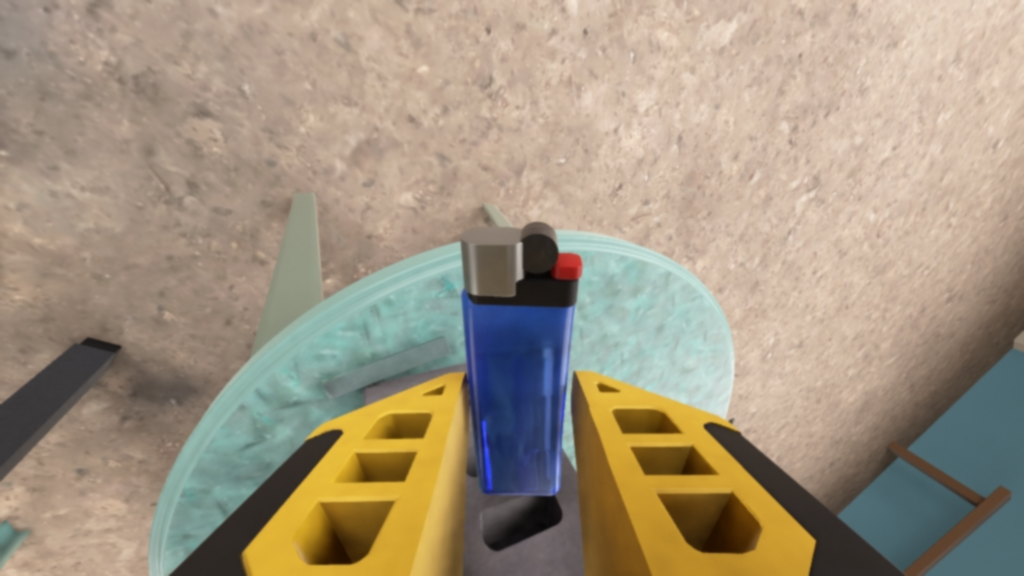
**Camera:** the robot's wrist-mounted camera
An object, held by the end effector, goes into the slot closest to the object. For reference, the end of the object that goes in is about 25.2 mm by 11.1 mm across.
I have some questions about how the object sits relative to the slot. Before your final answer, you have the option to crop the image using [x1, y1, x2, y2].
[270, 76, 770, 576]
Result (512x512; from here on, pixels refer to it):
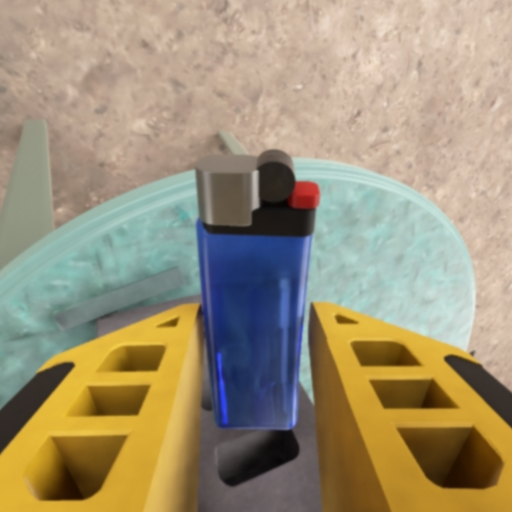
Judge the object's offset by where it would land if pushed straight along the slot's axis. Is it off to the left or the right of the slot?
left
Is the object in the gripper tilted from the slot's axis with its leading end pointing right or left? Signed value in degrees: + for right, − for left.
0
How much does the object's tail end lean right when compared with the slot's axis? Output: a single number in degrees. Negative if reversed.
0
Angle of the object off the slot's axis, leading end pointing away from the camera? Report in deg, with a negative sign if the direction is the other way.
2
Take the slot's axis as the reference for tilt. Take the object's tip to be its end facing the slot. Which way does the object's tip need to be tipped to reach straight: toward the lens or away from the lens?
Toward the lens, by 2°.
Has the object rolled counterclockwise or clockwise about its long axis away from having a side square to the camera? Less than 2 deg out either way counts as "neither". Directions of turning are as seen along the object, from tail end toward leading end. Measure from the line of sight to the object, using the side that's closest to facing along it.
clockwise
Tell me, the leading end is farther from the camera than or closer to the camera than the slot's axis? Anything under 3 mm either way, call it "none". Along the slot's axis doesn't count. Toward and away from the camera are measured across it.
none
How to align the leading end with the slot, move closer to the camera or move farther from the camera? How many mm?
closer, 0.5 mm
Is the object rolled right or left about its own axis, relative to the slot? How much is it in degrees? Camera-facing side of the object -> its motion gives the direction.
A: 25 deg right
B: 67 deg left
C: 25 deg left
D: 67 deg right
C
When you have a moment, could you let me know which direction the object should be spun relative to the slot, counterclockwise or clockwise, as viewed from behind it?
Counterclockwise
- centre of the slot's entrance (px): (257, 452)
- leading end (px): (255, 413)
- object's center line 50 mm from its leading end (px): (256, 281)
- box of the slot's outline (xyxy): [213, 422, 299, 485]
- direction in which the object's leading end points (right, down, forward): [0.00, 0.88, 0.47]
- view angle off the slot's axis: 30 deg
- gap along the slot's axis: 18.8 mm
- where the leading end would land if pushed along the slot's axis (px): (254, 450)
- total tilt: 2 deg
